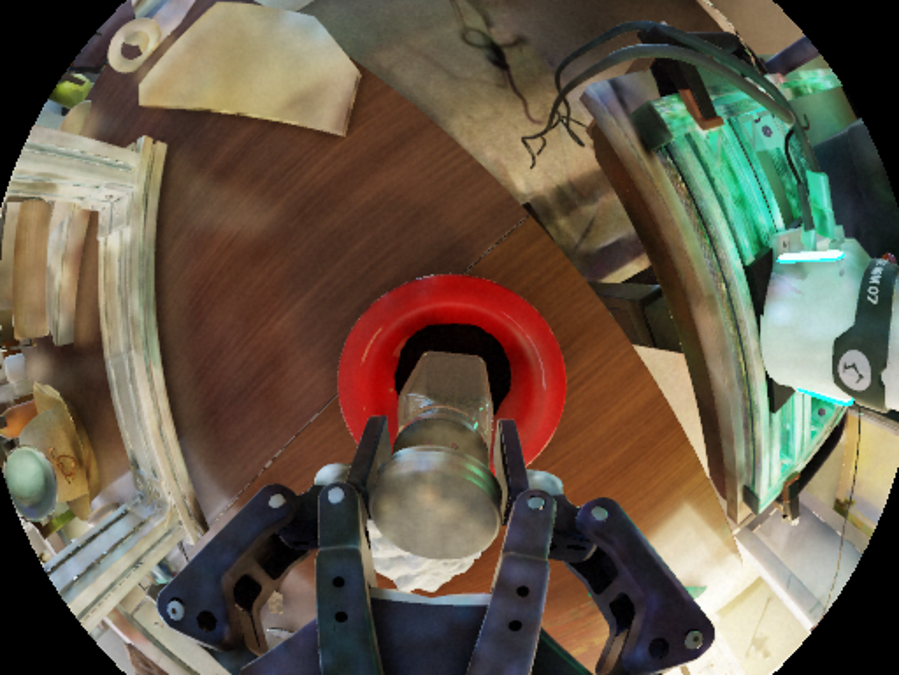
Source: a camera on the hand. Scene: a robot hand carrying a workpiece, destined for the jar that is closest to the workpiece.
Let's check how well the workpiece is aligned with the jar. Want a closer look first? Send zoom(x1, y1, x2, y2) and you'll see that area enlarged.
zoom(350, 390, 540, 580)
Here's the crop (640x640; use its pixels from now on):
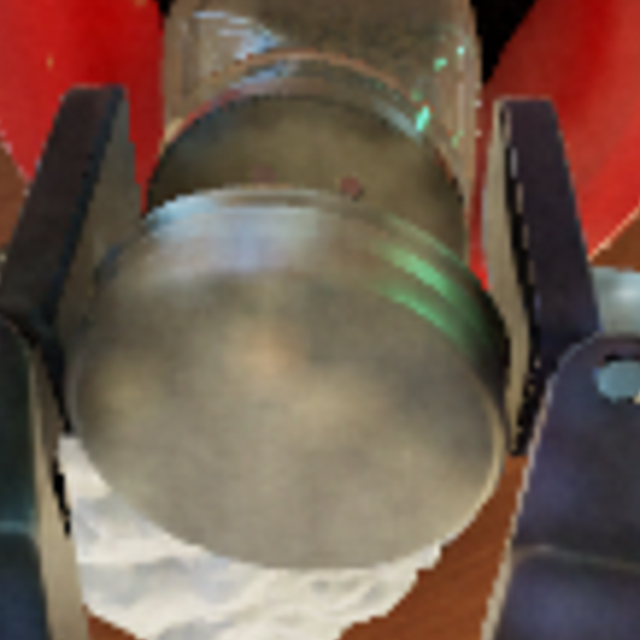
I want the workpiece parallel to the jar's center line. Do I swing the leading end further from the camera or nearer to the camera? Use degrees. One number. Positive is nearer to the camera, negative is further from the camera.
-6
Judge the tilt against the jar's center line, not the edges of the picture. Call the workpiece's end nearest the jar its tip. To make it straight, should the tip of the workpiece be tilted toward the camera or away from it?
The tip should be tilted 6° away from the camera.
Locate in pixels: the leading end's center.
(297, 362)
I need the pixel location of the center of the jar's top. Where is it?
(305, 251)
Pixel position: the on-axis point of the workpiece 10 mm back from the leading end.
(290, 429)
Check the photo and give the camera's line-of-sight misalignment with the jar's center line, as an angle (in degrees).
32°
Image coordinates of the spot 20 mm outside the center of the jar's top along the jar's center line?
(294, 345)
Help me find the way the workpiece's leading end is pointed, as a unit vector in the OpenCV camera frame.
[0.04, -0.26, 0.97]
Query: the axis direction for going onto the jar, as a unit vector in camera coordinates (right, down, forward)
[0.03, -0.15, 0.99]
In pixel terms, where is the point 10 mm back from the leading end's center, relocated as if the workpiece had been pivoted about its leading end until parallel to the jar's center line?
(291, 422)
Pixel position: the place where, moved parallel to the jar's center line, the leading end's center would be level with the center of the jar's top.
(309, 254)
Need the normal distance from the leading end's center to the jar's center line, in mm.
0.6 mm
